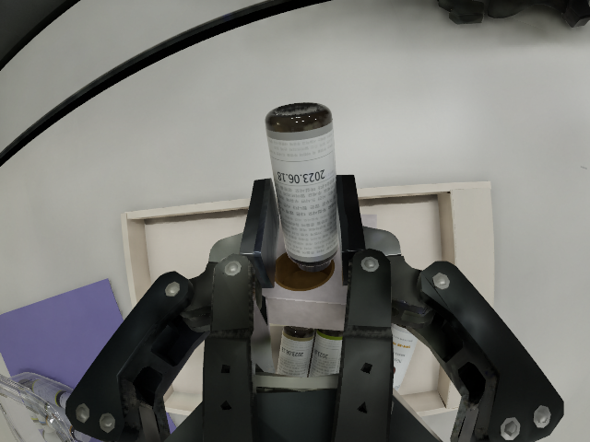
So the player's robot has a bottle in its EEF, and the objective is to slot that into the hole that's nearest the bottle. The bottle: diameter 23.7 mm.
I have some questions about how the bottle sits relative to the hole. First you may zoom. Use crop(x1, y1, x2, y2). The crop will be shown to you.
crop(180, 20, 540, 380)
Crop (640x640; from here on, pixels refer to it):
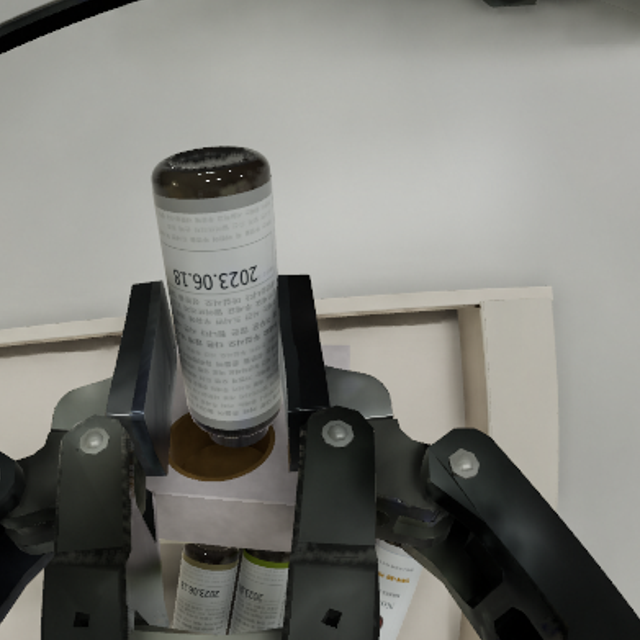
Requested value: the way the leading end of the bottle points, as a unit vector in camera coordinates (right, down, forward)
[0.11, 0.82, 0.57]
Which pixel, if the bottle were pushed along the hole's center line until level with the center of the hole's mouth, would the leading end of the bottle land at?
[241, 458]
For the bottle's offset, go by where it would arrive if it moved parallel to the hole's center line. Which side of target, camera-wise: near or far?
Near.
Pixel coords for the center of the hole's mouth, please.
[218, 439]
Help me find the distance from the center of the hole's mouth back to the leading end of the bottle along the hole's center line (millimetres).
12.1
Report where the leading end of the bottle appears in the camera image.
[237, 425]
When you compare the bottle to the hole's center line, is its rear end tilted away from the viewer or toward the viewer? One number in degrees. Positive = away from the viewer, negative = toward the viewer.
0.0
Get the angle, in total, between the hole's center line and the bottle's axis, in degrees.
1.1
